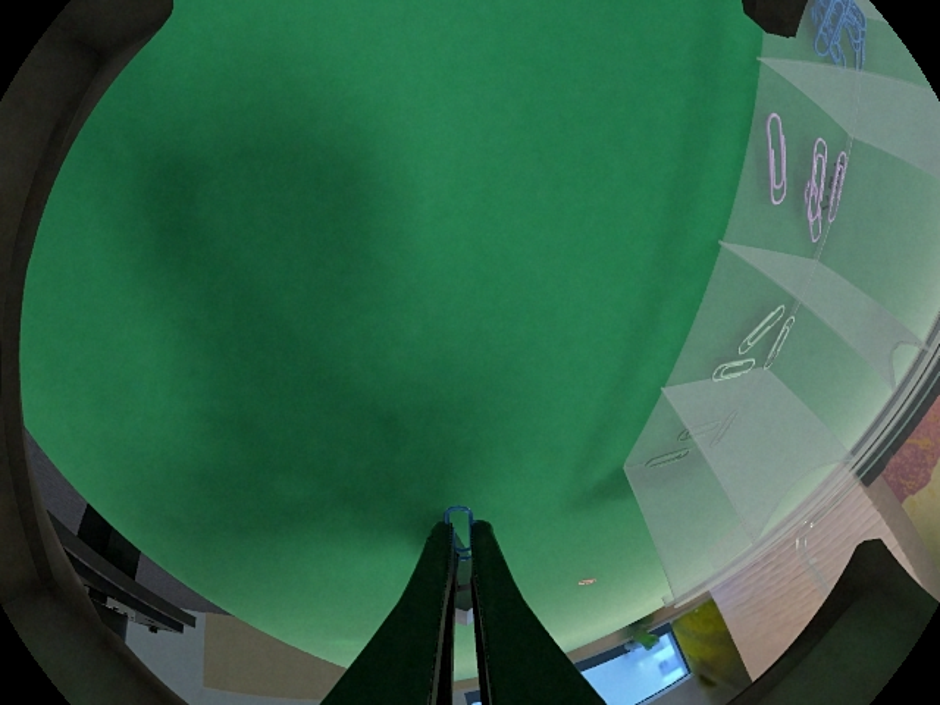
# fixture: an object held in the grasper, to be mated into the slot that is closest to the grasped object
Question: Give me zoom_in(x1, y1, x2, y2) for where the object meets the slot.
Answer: zoom_in(410, 470, 560, 620)
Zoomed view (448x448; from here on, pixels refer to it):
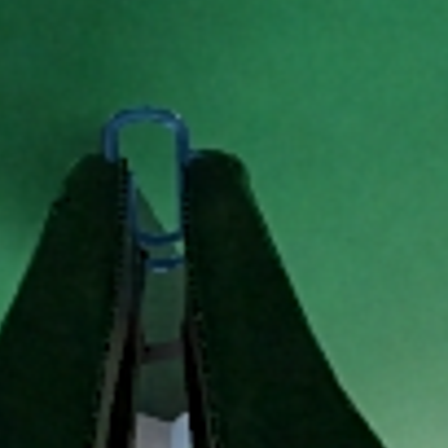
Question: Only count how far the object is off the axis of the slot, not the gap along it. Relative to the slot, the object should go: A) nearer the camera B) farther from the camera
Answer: A
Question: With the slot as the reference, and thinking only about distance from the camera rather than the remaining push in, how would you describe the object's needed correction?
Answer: Closer to the camera
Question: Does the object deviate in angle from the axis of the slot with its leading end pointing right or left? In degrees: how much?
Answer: right, 1 deg
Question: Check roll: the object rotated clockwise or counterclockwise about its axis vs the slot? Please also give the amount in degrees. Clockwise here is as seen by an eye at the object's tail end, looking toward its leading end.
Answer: clockwise, 12 deg
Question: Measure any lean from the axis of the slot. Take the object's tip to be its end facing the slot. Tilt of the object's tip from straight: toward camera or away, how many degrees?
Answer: Toward, 8°
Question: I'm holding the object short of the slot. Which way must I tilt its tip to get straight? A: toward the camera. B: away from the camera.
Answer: B
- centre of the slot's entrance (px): [155, 353]
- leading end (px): [159, 267]
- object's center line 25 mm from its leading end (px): [153, 131]
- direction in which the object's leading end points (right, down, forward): [0.01, 0.87, 0.49]
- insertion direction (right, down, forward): [-0.02, 0.79, 0.61]
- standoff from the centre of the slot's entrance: 19 mm
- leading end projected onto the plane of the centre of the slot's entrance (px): [159, 321]
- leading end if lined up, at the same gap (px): [154, 303]
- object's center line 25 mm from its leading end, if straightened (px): [160, 167]
